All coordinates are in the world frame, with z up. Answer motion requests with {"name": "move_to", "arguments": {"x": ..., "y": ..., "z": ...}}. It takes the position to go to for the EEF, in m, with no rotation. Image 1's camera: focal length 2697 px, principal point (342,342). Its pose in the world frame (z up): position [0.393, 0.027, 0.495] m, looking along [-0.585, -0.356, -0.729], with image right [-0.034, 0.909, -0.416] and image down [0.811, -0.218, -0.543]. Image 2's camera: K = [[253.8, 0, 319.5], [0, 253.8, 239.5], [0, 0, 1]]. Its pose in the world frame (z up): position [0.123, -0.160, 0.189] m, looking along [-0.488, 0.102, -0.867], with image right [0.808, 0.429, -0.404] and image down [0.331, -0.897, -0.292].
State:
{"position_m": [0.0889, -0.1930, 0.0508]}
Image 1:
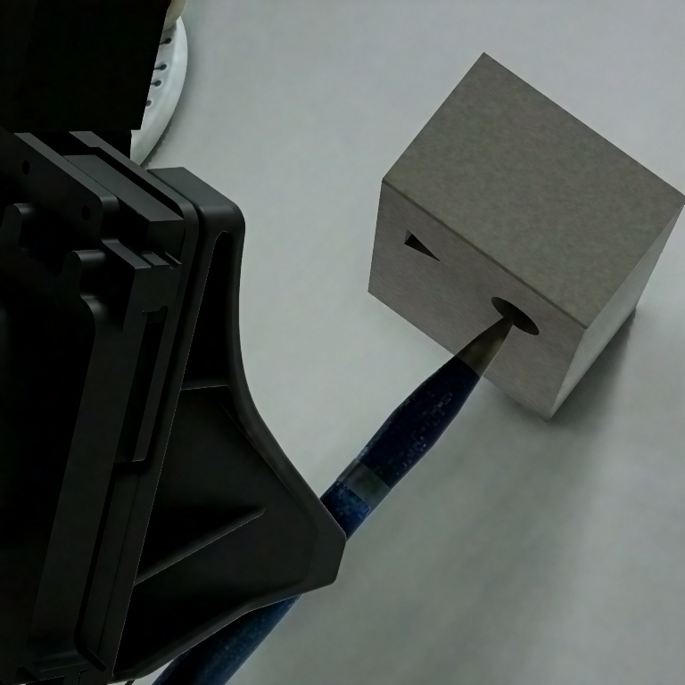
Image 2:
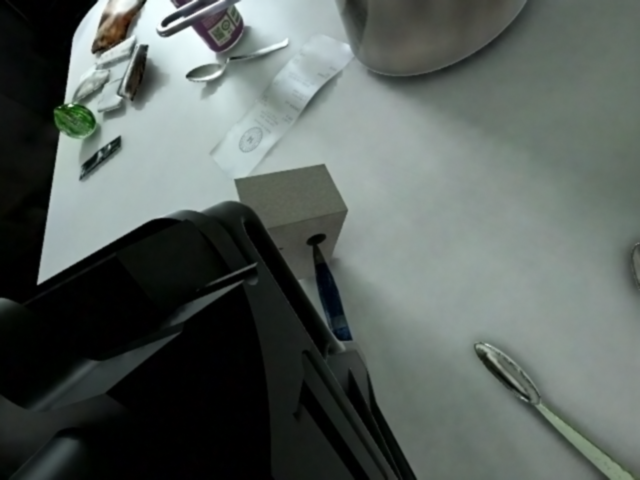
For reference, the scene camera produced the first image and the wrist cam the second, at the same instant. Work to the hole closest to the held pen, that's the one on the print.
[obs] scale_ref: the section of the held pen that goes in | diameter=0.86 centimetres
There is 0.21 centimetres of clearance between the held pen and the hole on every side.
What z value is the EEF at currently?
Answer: 0.0508
